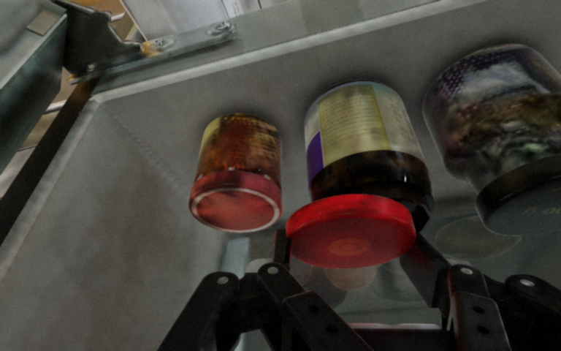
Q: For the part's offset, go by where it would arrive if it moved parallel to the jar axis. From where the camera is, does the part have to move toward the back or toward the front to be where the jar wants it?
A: back

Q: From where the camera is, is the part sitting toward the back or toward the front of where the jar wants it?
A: front

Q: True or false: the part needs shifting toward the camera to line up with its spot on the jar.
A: False

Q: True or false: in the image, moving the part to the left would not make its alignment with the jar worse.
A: False
